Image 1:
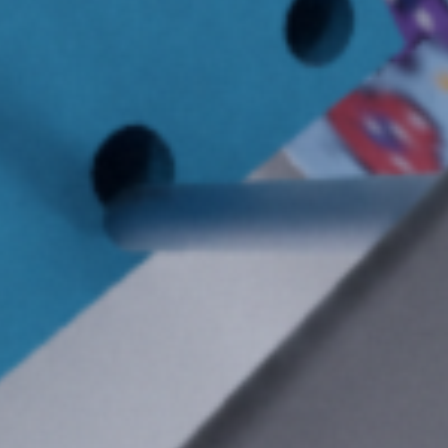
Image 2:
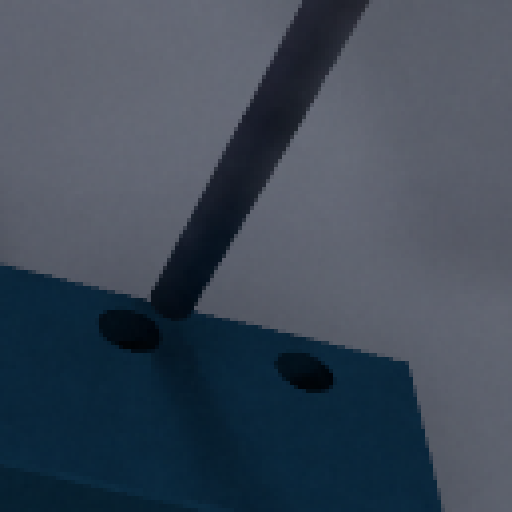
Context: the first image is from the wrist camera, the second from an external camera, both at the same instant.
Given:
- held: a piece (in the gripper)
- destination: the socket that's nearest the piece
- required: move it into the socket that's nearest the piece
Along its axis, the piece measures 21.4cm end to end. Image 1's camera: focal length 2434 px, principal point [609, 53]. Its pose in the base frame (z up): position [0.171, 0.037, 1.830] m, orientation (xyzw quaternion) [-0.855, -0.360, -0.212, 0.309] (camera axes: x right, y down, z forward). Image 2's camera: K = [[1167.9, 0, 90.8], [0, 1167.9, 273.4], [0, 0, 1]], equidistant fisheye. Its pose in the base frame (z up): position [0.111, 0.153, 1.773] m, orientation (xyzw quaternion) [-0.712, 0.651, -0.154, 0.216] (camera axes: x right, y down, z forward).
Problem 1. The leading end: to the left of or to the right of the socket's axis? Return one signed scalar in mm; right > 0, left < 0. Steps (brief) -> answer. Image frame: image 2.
Leading end at [171, 302], socket at [129, 330]
Gap along the axis ≈ 5.1 mm
Pushed straight in, it lands at [160, 332]
Its miss has a component of 30.4 px right
Scale that way ≈ 7.55 px/mm
Offset = 30.4 / 7.55 = 4.0 mm
=> +4.0
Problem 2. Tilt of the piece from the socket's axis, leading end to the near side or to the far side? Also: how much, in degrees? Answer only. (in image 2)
Far side, 19 degrees
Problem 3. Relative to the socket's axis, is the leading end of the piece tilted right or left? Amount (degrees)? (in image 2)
Left, 7 degrees
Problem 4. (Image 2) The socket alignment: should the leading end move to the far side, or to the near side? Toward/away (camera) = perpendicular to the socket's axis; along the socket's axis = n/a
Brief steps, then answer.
Image 2: leading end at [171, 302], socket at [129, 330]
Image 1: leading end at [134, 219], socket at [133, 172]
Let g be the gap along the axis, d the offset away from image 2's camera, and s the offset to the right in image 2
s ≈ 4.0 mm
In image 2 it looks 5.1 mm out along the axis: 0.82 g + 0.57 d - 0.01 s = 5.1
In image 1 it looks 4.0 mm across the axis (down is positive): 0.71 d + 0.7 s = 4.0
Solving: g = 5.1 mm, d = 1.7 mm
=> Near side
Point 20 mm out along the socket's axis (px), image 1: [256, 214]
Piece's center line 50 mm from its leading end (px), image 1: [341, 196]
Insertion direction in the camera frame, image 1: [-0.68, -0.15, 0.72]
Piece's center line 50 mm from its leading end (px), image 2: [329, 28]
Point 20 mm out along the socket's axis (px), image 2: [170, 202]
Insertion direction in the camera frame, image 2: [-0.23, 0.81, 0.54]
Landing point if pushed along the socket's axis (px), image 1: [104, 208]
